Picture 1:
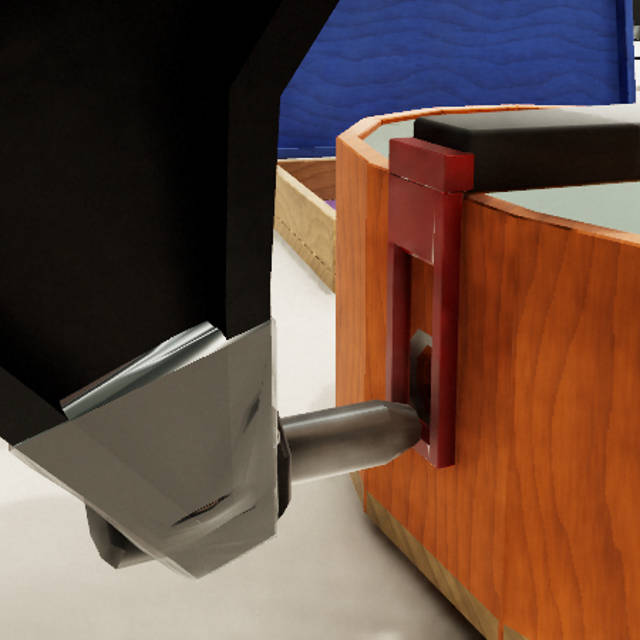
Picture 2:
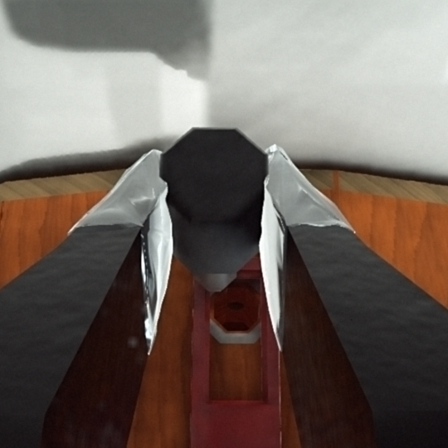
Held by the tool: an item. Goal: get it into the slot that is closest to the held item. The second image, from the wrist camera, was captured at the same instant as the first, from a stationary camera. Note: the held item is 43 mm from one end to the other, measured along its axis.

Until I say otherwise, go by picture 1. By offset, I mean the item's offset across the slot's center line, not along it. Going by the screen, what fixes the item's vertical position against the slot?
Bring it higher
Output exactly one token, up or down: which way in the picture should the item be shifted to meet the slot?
up
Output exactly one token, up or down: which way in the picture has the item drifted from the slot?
down
